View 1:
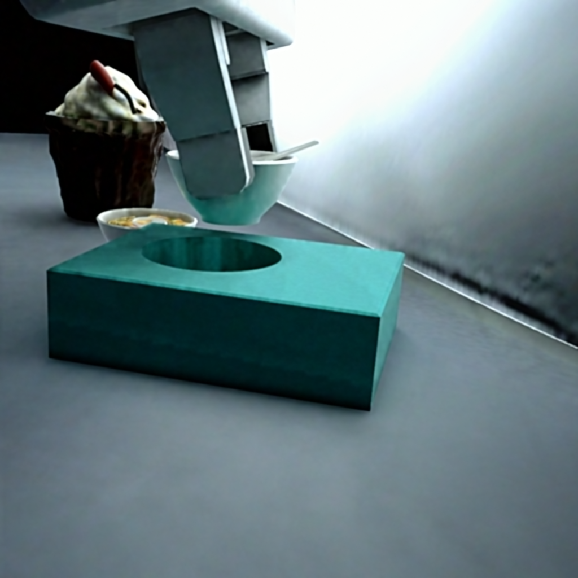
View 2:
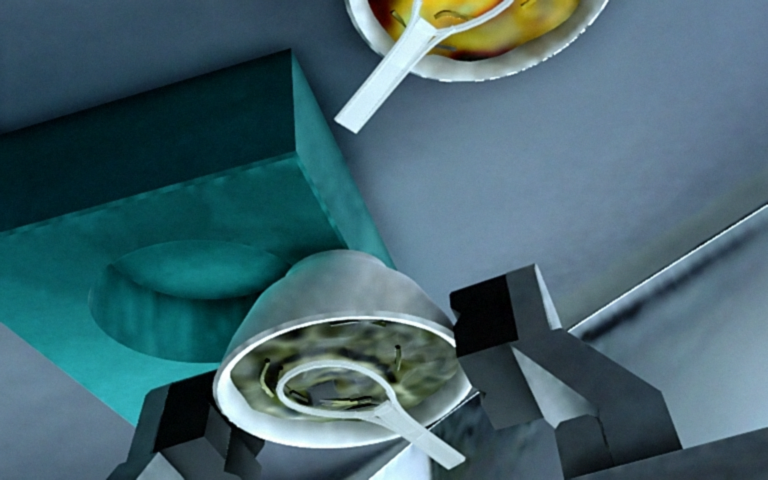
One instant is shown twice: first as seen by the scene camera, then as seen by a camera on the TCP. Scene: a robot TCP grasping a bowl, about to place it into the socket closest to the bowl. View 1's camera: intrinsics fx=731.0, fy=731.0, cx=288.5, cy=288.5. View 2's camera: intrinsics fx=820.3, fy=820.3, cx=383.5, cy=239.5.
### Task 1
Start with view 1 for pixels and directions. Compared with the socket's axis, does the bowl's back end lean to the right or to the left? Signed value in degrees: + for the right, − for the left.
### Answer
-1
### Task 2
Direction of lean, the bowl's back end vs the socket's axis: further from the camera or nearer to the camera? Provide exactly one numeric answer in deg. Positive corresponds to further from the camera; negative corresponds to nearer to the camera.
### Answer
1
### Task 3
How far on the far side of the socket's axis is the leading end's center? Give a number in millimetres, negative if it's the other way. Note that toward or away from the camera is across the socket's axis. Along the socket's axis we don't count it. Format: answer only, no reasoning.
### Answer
28
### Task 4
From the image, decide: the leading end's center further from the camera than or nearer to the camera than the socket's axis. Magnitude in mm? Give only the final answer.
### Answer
28 mm further
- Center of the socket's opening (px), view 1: (211, 252)
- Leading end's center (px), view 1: (230, 220)
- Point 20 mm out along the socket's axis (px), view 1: (214, 186)
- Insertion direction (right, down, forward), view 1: [-0.07, 0.96, 0.29]
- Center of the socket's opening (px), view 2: (204, 307)
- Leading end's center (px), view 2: (337, 283)
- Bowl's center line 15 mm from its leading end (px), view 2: (343, 354)
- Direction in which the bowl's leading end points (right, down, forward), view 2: [-0.11, -0.76, 0.64]
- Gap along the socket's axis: 4 mm
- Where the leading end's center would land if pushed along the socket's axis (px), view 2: (335, 263)
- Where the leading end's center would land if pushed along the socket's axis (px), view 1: (229, 233)
